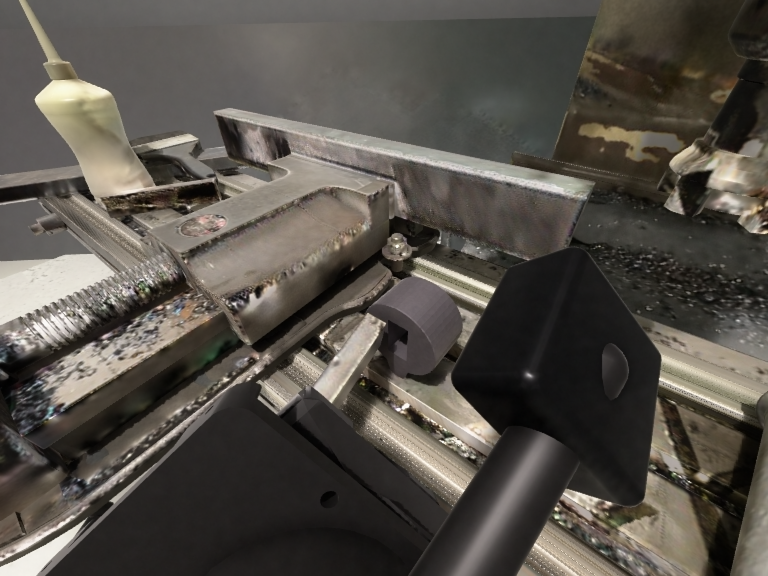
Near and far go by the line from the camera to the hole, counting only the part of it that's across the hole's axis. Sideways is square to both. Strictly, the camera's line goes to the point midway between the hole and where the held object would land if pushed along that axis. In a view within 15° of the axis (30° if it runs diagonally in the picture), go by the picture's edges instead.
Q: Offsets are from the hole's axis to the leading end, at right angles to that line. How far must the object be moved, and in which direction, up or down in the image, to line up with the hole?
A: 17 mm down
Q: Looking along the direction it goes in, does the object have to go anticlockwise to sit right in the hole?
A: Yes
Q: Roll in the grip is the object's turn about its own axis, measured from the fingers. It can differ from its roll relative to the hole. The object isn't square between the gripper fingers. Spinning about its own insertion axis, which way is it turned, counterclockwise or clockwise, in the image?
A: counterclockwise
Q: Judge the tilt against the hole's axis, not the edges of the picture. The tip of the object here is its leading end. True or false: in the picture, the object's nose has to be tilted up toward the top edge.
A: False
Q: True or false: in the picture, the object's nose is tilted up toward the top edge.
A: True
